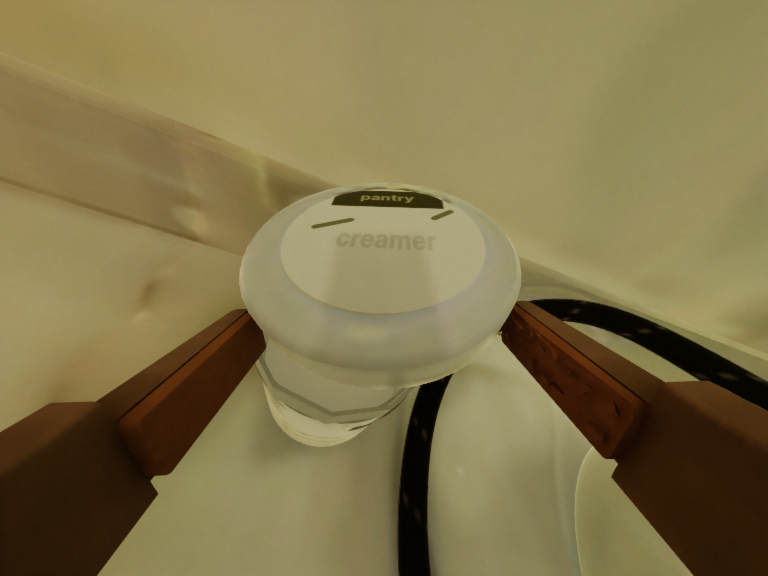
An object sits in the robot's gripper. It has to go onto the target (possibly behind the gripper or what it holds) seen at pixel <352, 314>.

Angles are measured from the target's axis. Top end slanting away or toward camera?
toward
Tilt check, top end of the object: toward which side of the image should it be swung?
Right
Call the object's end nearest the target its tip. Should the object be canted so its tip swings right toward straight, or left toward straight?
Left
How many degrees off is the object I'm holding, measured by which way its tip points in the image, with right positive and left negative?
19°
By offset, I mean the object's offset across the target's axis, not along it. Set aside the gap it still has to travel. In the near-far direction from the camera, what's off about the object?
It's too far from the camera.
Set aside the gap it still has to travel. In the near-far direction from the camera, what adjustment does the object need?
Move it nearer the camera.
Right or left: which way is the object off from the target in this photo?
It's off to the right.
